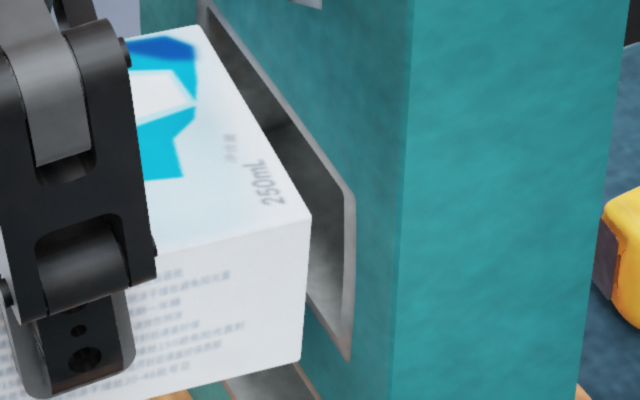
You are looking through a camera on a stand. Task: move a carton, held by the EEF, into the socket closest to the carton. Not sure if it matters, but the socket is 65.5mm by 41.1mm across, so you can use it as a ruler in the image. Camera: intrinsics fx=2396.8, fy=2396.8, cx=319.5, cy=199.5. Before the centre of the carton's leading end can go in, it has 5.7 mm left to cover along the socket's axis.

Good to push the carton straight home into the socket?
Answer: No. Swing the carton's rear end 5° toward the bottom of the picture, pivoting on its leading end. Shift the carton 2.3 mm toward the top of the picture. Then push it straight in.
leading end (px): [250, 187]
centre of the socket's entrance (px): [272, 169]
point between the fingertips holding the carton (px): [22, 247]
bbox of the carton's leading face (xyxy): [194, 18, 314, 362]
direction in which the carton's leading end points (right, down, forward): [0.92, -0.21, 0.32]
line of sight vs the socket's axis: 71°
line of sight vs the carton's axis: 73°
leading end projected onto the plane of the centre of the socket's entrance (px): [275, 179]
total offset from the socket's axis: 2.3 mm
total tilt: 5°
